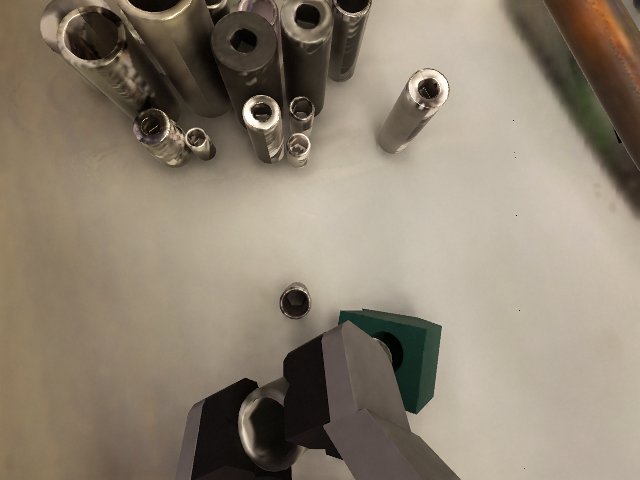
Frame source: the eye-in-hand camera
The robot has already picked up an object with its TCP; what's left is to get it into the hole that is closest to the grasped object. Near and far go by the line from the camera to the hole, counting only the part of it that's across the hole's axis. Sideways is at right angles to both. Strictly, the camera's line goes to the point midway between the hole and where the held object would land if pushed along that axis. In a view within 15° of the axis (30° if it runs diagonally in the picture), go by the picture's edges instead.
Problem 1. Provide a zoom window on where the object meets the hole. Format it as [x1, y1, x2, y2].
[330, 300, 450, 420]
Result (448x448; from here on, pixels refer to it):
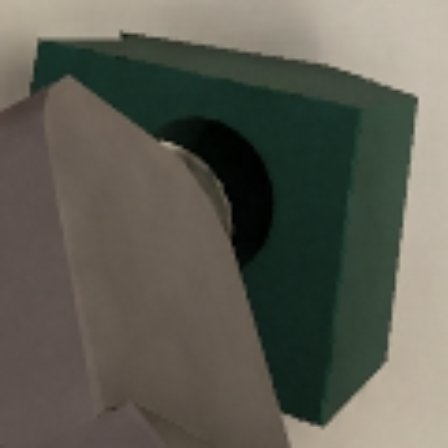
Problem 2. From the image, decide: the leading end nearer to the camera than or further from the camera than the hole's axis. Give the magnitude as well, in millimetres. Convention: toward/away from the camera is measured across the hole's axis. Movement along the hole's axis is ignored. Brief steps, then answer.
Leading end at (159, 218), hole at (198, 196)
Gap along the axis ≈ 23.7 mm
Pushed straight in, it lands at (236, 192)
Its miss has a component of 37.6 px nearer to the camera
Scale that way ≈ 8.54 px/mm
Offset = 37.6 / 8.54 = 4.4 mm
Final answer: nearer, 4.4 mm
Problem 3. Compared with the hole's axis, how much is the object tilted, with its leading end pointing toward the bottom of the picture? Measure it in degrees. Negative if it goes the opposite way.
-5
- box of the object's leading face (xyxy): [87, 138, 235, 299]
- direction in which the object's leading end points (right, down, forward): [0.44, 0.11, 0.89]
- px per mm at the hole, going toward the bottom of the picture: 9.6
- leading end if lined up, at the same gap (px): (115, 222)
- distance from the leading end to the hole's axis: 4.5 mm
